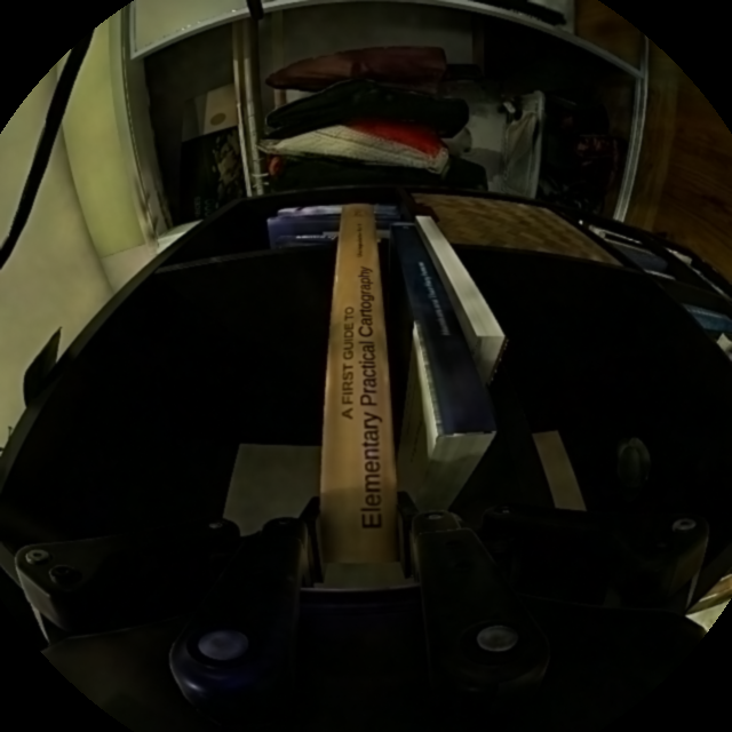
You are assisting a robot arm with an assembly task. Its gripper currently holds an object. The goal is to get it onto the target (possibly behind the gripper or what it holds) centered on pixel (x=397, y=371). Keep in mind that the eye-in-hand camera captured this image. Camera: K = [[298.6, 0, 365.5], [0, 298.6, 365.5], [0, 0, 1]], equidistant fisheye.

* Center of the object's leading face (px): (379, 382)
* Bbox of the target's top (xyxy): [386, 222, 436, 539]
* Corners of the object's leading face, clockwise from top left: (373, 204), (401, 561), (382, 557), (373, 333)
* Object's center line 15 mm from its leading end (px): (359, 382)
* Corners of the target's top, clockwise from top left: (389, 222), (436, 435), (399, 539), (386, 354)
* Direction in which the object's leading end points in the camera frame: [1.00, -0.02, 0.00]
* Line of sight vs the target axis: 85°
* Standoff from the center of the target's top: 16.1 mm
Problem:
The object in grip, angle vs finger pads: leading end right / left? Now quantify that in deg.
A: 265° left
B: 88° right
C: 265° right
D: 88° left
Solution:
B
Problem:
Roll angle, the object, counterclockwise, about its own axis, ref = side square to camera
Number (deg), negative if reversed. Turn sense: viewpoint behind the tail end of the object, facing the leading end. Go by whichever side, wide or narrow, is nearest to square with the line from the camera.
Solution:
33
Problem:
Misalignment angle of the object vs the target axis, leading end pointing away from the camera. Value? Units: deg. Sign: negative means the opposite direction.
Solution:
1
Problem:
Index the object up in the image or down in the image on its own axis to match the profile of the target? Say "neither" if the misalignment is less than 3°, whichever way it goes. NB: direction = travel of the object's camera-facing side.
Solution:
Up
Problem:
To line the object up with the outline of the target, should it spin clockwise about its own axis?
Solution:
No
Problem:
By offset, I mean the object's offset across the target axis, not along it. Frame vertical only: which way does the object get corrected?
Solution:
Toward the top
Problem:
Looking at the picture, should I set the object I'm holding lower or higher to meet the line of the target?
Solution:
higher
